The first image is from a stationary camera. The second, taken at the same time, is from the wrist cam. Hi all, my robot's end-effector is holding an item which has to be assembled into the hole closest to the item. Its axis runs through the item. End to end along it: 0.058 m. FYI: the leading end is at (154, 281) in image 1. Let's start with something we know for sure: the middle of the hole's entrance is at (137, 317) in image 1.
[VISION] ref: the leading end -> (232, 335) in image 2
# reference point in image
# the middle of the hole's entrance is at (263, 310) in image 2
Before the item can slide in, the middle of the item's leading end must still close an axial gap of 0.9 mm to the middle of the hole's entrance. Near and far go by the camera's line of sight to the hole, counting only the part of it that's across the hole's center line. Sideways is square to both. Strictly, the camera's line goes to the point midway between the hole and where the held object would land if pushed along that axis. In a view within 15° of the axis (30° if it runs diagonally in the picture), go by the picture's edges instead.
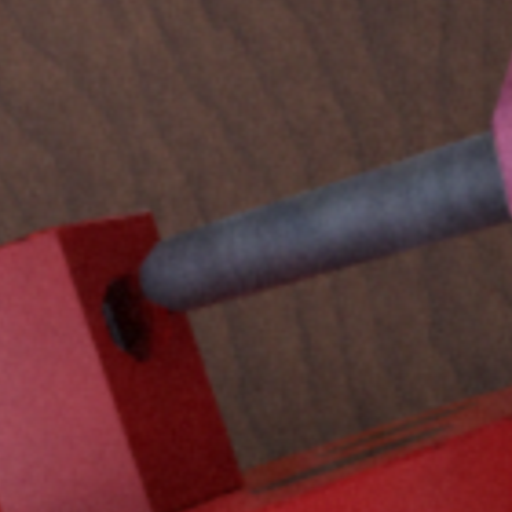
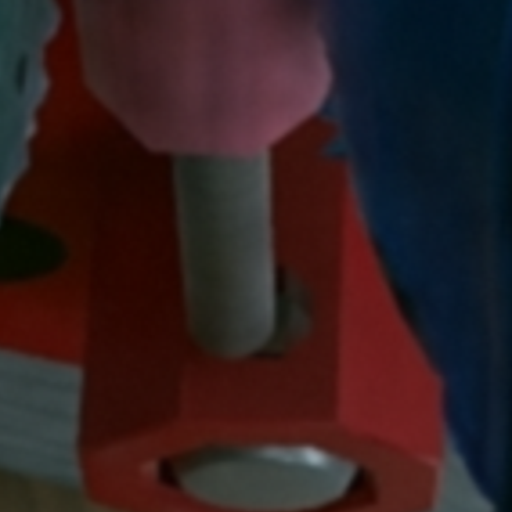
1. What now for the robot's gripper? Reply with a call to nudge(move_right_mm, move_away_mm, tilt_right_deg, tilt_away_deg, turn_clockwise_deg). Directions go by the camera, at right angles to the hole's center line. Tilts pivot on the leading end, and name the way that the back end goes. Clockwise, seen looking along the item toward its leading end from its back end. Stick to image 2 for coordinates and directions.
nudge(1.9, 1.8, 1, -6, 0)
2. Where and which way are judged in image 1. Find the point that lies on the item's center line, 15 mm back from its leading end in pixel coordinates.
(331, 228)
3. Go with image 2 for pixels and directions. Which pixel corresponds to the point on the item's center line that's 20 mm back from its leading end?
(220, 160)
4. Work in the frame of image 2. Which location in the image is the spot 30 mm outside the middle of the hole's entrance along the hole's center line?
(259, 84)
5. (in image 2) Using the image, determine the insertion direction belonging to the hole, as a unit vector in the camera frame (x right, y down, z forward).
[-0.02, 0.51, 0.86]
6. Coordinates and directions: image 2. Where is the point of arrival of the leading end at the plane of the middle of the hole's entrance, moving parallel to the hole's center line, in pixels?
(232, 340)
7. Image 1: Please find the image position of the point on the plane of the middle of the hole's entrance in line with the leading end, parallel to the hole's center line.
(146, 285)
